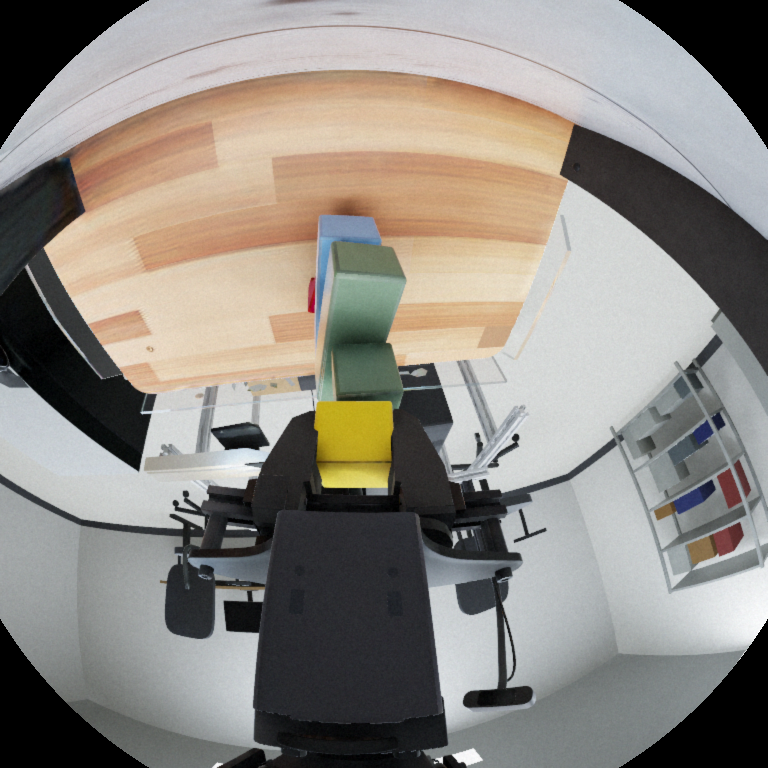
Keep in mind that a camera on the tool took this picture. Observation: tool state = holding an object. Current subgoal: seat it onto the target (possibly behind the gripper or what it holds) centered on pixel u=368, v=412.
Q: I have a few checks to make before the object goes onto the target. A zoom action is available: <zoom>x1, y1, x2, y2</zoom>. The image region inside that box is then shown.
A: <zoom>280, 340, 460, 520</zoom>
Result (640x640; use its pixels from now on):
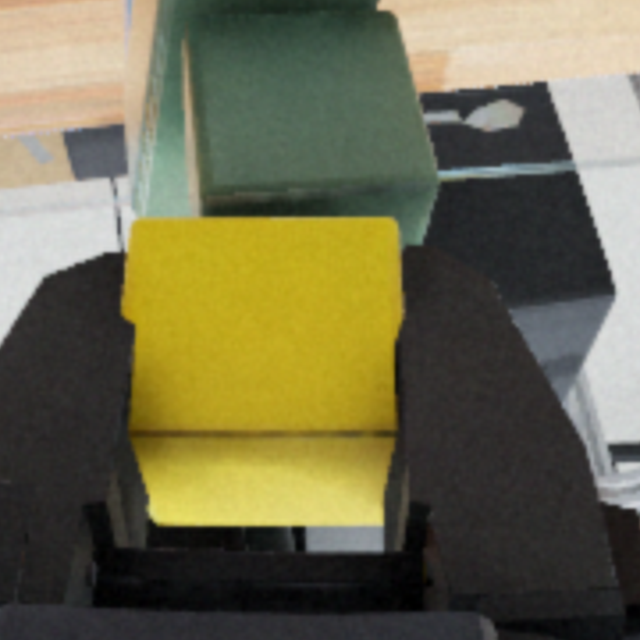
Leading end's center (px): (269, 282)
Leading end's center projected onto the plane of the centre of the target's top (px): (265, 250)
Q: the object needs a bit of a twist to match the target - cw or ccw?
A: cw
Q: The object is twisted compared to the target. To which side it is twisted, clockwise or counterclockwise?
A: Counterclockwise
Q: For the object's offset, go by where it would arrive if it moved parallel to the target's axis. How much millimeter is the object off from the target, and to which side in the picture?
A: 6.0 mm to the left
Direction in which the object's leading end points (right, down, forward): [-0.03, -0.79, 0.61]
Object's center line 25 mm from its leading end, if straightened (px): (297, 475)
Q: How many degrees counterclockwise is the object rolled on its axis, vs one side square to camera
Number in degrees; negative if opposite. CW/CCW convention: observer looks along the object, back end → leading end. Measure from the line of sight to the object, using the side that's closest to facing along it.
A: 3
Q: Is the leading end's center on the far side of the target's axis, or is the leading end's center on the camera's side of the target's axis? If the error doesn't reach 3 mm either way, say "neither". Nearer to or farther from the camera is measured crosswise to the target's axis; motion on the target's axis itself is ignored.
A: Camera's side
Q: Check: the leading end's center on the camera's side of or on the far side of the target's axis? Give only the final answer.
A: Camera's side
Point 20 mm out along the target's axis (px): (339, 403)
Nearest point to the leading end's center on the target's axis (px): (319, 289)
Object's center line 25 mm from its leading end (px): (265, 476)
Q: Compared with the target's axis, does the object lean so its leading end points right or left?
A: Right
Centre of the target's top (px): (314, 259)
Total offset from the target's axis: 7.0 mm
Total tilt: 8°
